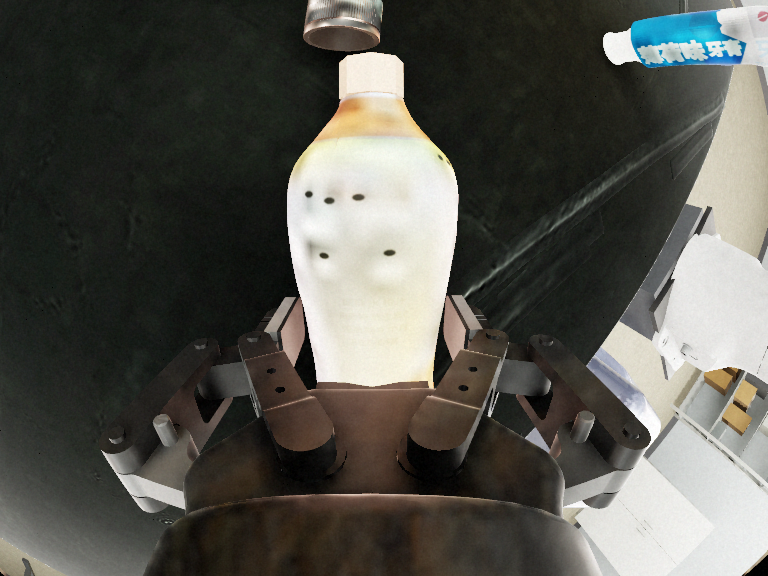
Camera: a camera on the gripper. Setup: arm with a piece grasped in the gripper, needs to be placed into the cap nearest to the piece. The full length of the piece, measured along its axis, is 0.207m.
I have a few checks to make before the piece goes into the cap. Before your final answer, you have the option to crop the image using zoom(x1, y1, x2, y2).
zoom(240, 0, 580, 340)
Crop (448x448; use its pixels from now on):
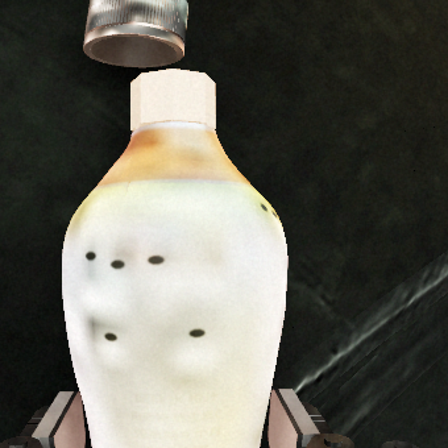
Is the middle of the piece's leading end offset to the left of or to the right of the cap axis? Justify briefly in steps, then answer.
Leading end at [172, 81], cap at [133, 51]
Gap along the axis ≈ 10.4 mm
Pushed straight in, it lands at [175, 51]
Its miss has a component of 42.0 px to the right
Scale that way ≈ 3.3 px/mm
Offset = 42.0 / 3.3 = 12.7 mm
So: Right
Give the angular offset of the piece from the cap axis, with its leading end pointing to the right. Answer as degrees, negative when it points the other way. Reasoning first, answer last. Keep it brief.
Leading end at [172, 81]
50 mm back along its center line: [173, 240]
If it were straight, that would be at [159, 240]
The difference has a component of 14.1 px to the right
At about 3.31 px/mm, that's 14.1 / 3.31 = 4.3 mm
Its back end leans asin(4.3 / 50) = 5° that way, so its leading end points to the left
So: -5
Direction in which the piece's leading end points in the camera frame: [0.00, -0.94, -0.35]
